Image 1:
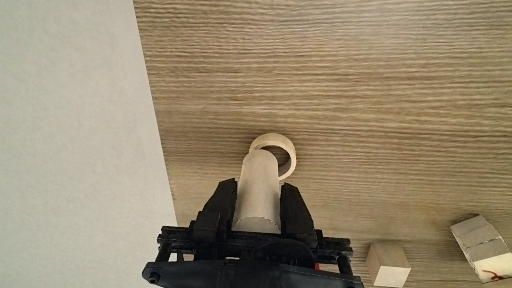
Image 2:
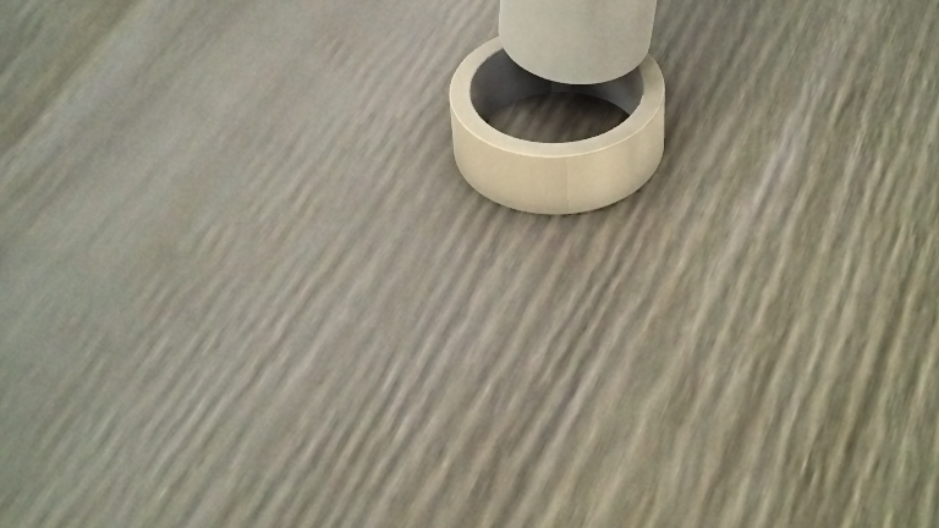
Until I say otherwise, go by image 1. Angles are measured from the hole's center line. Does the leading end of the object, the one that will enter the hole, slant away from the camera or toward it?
away

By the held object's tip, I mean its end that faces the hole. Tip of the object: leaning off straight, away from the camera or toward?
Away

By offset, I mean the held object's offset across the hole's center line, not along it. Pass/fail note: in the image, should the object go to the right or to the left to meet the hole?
To the right

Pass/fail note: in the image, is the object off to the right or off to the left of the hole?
Off to the left

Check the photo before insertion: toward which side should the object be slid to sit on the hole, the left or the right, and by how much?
The right, 9.7 mm
